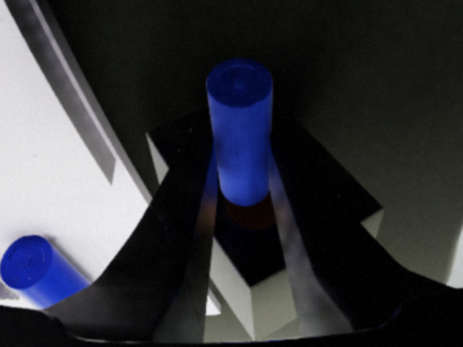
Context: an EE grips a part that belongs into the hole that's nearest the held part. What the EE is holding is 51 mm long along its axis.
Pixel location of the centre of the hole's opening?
(255, 205)
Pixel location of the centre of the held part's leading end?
(245, 186)
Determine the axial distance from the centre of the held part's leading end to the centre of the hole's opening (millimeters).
2
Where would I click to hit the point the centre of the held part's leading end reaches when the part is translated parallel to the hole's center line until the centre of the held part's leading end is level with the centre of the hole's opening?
(245, 190)
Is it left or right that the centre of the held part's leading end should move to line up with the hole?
right
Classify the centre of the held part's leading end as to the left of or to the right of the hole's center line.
left
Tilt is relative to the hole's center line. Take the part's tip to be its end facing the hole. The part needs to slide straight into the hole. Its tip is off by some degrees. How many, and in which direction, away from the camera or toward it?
9 degrees, away from the camera.
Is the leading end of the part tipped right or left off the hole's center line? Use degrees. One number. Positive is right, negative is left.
-1
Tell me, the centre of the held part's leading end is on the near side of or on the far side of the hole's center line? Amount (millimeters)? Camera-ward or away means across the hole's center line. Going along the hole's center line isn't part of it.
6 mm to the far side
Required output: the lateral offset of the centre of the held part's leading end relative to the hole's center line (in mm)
6
